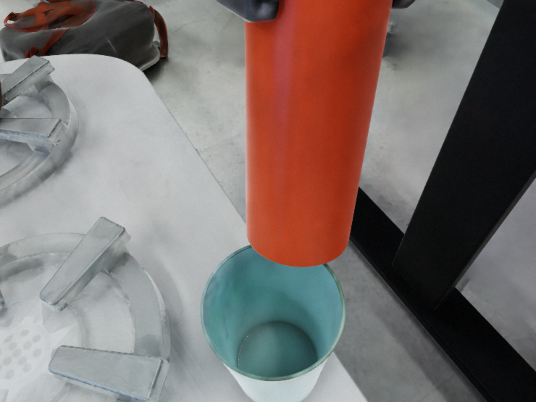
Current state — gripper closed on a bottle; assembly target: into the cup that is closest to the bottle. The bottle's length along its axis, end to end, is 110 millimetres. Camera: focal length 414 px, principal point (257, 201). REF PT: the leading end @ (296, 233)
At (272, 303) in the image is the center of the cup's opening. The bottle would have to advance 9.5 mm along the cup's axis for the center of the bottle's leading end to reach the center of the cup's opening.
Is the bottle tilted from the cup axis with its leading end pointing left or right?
left
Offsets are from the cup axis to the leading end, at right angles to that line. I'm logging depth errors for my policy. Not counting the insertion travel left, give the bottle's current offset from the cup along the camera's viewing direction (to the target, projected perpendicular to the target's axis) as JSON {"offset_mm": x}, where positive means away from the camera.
{"offset_mm": 21}
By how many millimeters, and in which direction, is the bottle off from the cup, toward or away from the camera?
21 mm away from the camera
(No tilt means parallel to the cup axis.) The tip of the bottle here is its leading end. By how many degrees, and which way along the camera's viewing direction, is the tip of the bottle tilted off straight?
20° toward the camera
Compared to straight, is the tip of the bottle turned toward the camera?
Yes
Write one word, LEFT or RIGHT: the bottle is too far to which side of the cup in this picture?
RIGHT
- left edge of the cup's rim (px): (203, 303)
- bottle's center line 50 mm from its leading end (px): (309, 86)
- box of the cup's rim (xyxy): [203, 243, 342, 376]
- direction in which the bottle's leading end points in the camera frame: [-0.02, 0.83, 0.55]
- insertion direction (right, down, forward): [0.06, 0.60, 0.80]
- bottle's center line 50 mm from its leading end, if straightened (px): (299, 121)
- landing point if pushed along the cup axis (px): (296, 248)
